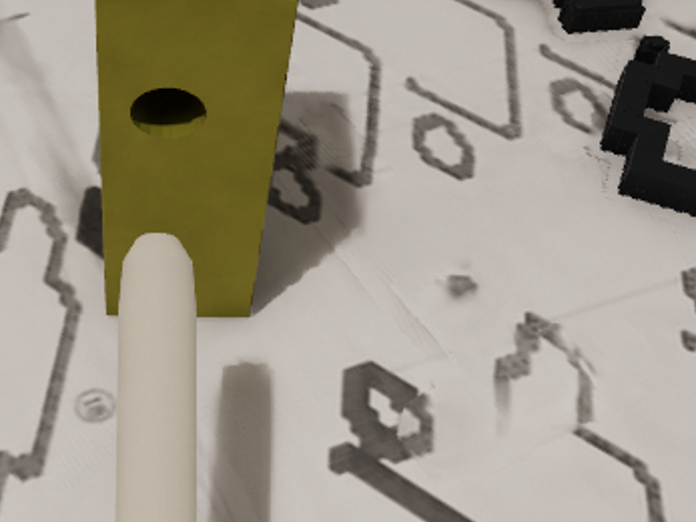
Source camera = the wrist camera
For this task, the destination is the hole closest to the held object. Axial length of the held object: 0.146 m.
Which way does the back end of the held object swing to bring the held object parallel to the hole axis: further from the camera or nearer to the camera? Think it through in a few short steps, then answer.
If it were straight, the held object would be seen about 46° from end-on
It's seen about 59° from end-on
Its back end leans 59 - 46 = 13° further from the camera, so its leading end points nearer to the camera
Answer: nearer
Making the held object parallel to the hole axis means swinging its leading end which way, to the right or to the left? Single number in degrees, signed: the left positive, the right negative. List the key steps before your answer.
Leading end at (157, 241)
30 mm back along its center line: (157, 415)
If it were straight, that would be at (158, 392)
The difference has a component of 2.2 px to the left
At about 6.68 px/mm, that's 2.2 / 6.68 = 0.3 mm
Its back end leans asin(0.3 / 30) = 1° that way, so its leading end points to the right
Answer: 1
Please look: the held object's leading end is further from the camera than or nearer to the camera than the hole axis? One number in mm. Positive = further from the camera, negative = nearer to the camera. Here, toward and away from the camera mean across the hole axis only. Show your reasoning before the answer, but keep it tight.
Leading end at (157, 241), hole at (168, 113)
Gap along the axis ≈ 32.6 mm
Pushed straight in, it lands at (157, 105)
Its miss has a component of 8.5 px nearer to the camera
Scale that way ≈ 4.69 px/mm
Offset = 8.5 / 4.69 = 1.8 mm
Answer: -1.8
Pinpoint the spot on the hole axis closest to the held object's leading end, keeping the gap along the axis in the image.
(170, 249)
